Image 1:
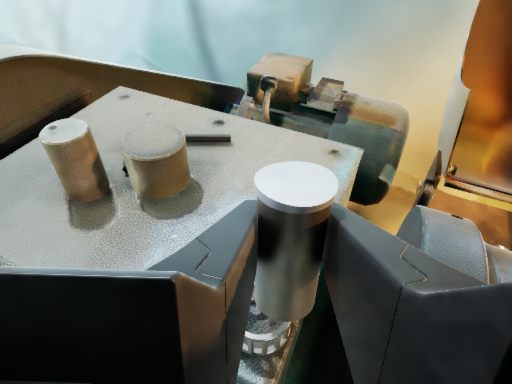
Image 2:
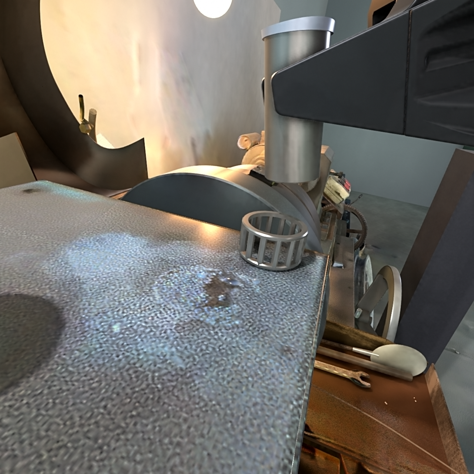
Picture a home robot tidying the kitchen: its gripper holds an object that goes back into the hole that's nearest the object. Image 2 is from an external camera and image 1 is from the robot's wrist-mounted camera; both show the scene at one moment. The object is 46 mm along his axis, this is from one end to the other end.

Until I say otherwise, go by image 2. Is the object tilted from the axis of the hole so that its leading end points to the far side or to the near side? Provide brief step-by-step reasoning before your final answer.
If it were straight, the object would be seen about 77° from end-on
It's seen about 75° from end-on
Its rear end leans 77 - 75 = 2° to the near side, so its leading end points to the far side
So: Far side
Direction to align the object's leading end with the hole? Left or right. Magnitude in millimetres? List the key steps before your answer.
Leading end at [291, 176], hole at [275, 223]
Gap along the axis ≈ 15.9 mm
Pushed straight in, it lands at [283, 216]
Its miss has a component of 6.7 px right
Scale that way ≈ 2.63 px/mm
Offset = 6.7 / 2.63 = 2.5 mm
So: 2.5 mm left
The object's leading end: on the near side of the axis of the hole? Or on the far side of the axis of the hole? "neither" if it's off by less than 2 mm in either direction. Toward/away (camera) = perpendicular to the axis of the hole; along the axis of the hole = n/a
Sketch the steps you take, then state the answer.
Image 2: leading end at [291, 176], hole at [275, 223]
Image 1: leading end at [284, 297], hole at [259, 307]
Let g be the gap along the axis, d the offset away from image 2's camera, and s the offset to the right in image 2
s ≈ 2.5 mm
In image 2 it looks 18.0 mm out along the axis: 0.93 g + 0.38 d = 18.0
In image 1 it looks 7.9 mm across the axis (right is positive): 0.98 d - 0.22 s = 7.9
Solving: g = 15.8 mm, d = 8.6 mm
So: Far side
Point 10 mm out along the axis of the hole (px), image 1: [260, 293]
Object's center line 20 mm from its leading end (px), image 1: [288, 252]
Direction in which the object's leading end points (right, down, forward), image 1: [-0.02, 0.83, 0.56]
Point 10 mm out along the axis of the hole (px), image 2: [280, 197]
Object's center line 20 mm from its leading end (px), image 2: [293, 118]
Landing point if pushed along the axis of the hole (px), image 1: [281, 320]
